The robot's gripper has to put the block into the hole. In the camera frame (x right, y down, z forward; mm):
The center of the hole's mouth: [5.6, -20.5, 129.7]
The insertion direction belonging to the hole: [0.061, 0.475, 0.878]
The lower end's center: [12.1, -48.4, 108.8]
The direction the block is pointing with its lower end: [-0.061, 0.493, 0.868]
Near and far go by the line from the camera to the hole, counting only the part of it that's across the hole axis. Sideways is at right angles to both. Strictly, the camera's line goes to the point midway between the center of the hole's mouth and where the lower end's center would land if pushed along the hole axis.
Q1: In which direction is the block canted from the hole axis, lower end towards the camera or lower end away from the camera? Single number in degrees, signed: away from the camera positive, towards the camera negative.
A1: -2
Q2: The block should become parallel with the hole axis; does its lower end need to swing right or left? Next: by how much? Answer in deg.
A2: right, 7 deg
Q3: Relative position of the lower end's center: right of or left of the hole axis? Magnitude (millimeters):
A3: right, 7.8 mm
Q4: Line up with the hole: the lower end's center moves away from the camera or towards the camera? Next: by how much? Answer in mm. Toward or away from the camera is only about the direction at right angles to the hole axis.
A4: towards, 14.9 mm
